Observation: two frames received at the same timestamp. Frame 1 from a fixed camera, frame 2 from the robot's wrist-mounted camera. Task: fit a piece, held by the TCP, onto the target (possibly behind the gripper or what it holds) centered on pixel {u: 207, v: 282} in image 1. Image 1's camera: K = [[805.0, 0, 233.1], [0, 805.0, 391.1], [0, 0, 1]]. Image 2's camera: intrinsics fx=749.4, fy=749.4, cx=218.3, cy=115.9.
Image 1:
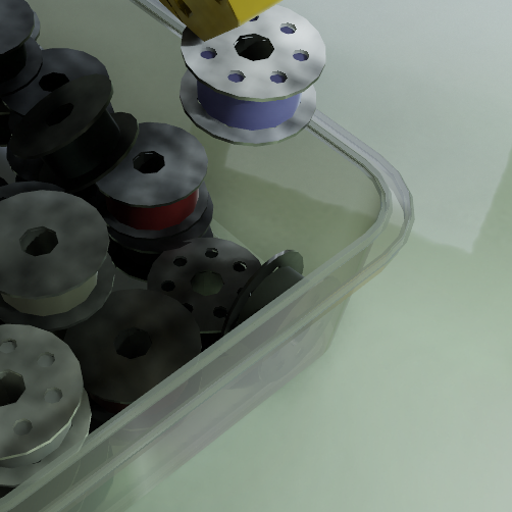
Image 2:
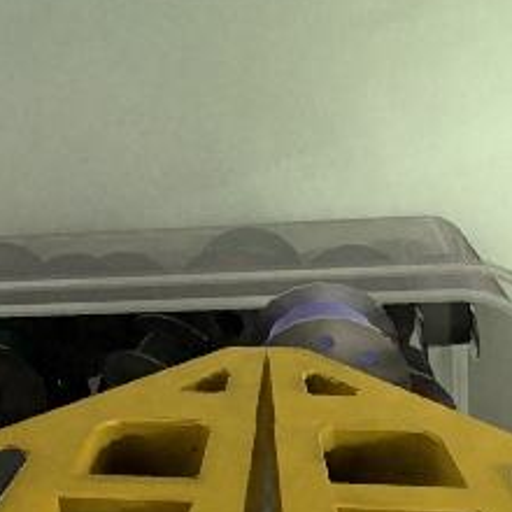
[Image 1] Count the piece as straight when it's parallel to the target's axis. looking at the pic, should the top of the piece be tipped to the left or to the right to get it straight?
left

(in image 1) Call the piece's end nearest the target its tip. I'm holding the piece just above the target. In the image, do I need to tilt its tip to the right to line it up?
Yes

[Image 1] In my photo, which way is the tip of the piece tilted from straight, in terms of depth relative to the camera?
Away from the camera

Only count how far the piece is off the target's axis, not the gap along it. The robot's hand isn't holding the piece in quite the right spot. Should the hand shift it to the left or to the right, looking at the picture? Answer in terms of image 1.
It should shift it to the left.

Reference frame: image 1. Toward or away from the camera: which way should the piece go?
Toward the camera
